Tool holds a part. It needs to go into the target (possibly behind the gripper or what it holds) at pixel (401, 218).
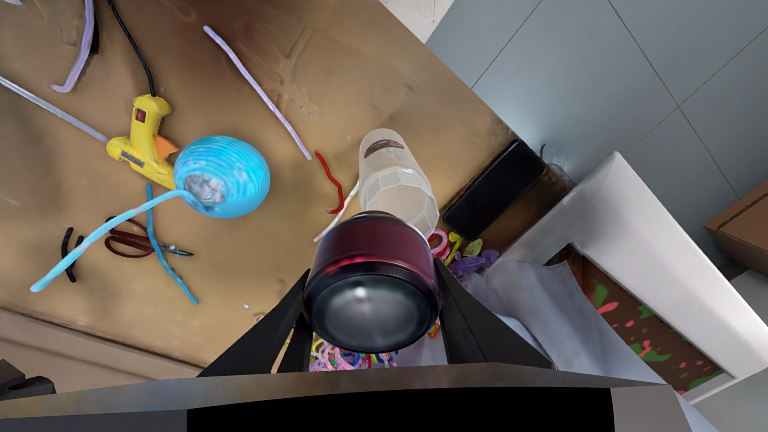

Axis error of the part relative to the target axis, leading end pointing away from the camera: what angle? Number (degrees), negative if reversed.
-2
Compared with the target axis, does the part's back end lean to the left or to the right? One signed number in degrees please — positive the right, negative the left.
-5
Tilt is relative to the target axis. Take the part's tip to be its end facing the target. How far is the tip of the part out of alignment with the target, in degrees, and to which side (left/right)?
5 degrees, right
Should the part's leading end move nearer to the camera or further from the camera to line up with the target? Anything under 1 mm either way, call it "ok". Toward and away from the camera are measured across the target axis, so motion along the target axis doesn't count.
Further
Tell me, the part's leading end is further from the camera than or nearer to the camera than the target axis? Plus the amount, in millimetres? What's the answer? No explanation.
8 mm nearer
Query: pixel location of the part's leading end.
(374, 237)
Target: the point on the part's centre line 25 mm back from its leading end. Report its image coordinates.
(373, 262)
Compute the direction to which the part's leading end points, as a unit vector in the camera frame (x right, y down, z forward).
[-0.01, -0.52, 0.86]
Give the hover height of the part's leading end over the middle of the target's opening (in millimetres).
32
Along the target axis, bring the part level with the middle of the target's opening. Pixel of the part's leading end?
(372, 215)
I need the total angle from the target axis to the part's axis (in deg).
5
